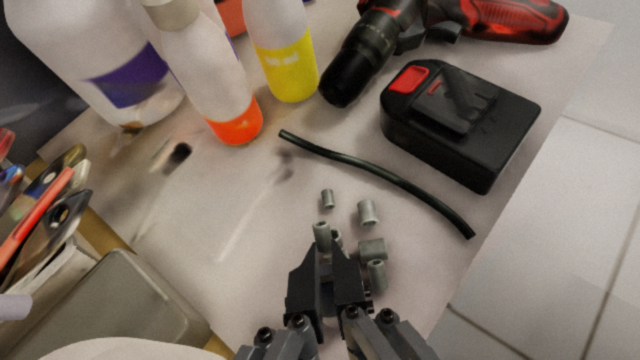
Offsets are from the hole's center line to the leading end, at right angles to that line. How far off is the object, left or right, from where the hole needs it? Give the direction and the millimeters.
2.6 mm right
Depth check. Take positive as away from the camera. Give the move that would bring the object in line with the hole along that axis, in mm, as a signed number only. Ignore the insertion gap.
-8.5
